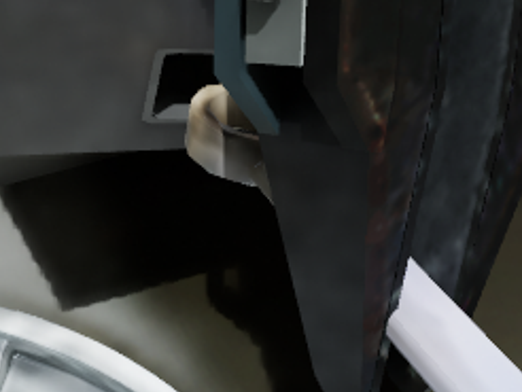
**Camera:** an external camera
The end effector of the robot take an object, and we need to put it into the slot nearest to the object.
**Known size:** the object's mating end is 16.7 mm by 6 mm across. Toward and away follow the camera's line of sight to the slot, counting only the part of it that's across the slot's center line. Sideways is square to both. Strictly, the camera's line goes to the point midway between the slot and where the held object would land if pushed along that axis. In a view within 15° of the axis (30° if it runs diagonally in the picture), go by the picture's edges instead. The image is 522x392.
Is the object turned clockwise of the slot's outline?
No.
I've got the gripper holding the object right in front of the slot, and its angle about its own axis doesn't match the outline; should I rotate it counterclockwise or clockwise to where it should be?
Rotate it 3° clockwise.
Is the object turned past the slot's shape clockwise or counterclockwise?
counterclockwise
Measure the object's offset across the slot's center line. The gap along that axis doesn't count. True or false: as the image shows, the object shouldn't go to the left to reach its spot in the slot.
True
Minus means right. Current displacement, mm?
1.6 mm
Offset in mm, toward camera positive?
-1.1 mm
